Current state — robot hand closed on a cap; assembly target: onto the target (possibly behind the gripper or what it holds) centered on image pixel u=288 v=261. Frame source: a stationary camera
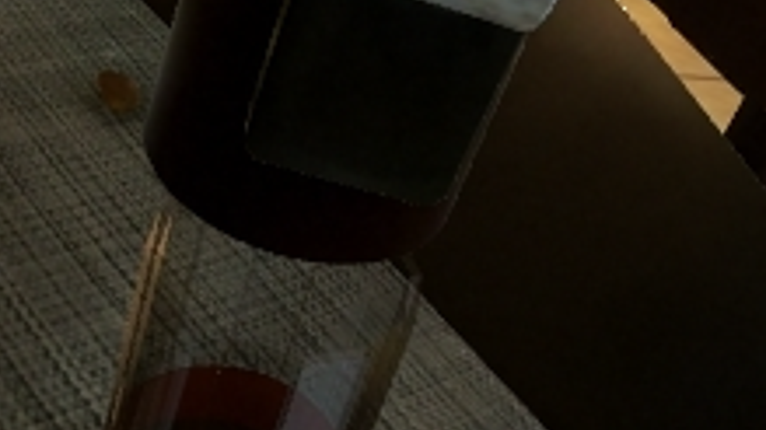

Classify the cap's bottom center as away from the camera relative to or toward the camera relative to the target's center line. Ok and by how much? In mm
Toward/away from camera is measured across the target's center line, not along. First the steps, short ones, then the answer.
Bottom at (301, 160), target at (288, 261)
Gap along the axis ≈ 5.2 mm
Pushed straight on, it lands at (292, 192)
Its miss has a component of 67.2 px away from the camera
Scale that way ≈ 5.16 px/mm
Offset = 67.2 / 5.16 = 13.0 mm
So: Away, 13.0 mm

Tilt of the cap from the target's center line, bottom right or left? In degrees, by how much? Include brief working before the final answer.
Bottom at (301, 160)
10 mm back along its center line: (323, 95)
If it were straight, that would be at (321, 95)
The difference has a component of 1.5 px right
At about 8.46 px/mm, that's 1.5 / 8.46 = 0.2 mm
Its upper end leans asin(0.2 / 10) = 1° that way, so its bottom points left
So: Left, 1°

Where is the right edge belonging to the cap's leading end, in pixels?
(450, 207)

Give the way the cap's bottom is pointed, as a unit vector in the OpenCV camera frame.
[-0.33, 0.76, 0.56]

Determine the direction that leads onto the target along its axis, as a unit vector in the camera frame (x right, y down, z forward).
[-0.31, 0.76, 0.56]
